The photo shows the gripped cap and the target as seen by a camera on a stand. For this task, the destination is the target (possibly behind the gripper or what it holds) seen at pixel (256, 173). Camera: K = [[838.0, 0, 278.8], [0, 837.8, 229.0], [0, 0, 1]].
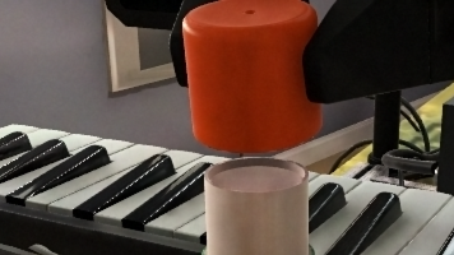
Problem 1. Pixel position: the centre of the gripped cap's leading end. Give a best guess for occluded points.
(257, 127)

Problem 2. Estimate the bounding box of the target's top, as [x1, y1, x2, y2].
[204, 156, 308, 192]

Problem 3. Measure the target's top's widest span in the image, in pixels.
105 px

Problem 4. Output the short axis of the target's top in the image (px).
36 px

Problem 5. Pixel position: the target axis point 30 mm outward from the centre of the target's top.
(253, 35)

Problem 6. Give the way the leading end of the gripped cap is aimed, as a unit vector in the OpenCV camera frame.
[0.06, 0.87, 0.49]

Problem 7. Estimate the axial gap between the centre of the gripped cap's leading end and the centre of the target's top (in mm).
14 mm

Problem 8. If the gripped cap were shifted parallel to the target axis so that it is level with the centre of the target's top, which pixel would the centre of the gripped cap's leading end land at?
(259, 190)

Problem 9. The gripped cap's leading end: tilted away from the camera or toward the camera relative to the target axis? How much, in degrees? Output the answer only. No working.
away, 5°

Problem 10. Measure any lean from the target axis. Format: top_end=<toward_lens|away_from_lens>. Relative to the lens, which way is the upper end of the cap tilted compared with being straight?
top_end=toward_lens

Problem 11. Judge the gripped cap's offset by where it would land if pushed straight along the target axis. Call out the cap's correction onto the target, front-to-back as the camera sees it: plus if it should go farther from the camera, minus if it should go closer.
+11 mm

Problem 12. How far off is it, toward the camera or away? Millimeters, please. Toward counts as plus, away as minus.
+11 mm

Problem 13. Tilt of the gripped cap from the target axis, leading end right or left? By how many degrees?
right, 3°

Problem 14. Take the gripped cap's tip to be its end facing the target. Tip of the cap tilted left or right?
Right
